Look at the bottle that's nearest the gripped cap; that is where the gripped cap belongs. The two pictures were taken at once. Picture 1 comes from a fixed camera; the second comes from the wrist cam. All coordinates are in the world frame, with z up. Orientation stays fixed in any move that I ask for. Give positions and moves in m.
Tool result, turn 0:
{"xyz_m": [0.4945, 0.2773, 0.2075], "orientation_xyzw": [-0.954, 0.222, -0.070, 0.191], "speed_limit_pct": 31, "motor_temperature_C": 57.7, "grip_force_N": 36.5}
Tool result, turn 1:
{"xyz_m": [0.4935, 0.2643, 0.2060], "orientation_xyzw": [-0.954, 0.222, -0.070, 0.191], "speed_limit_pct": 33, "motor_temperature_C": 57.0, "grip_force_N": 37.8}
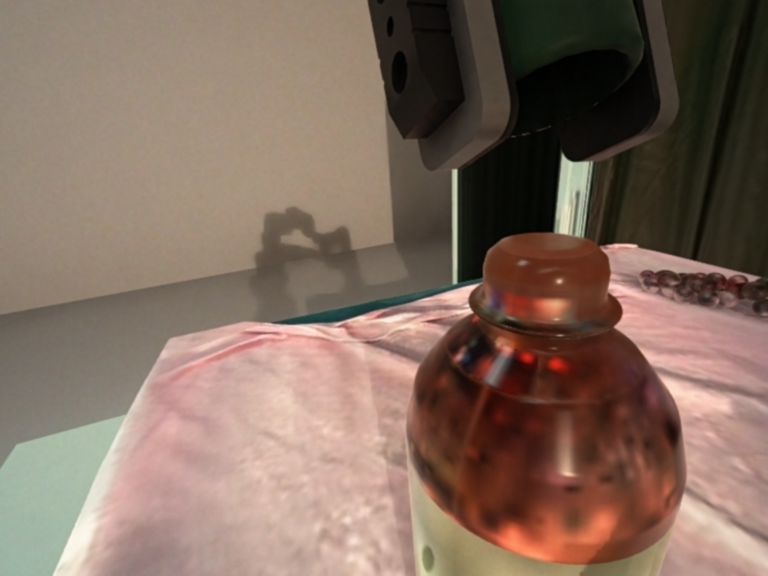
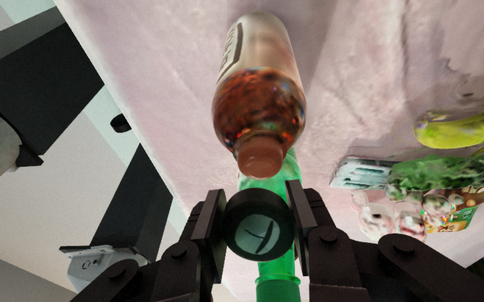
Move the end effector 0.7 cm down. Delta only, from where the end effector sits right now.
[0.0000, 0.0000, -0.0070]
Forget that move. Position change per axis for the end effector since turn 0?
[-0.0010, -0.0130, -0.0015]
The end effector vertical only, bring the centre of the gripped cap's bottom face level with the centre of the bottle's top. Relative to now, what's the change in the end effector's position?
[0.0000, 0.0000, -0.0274]
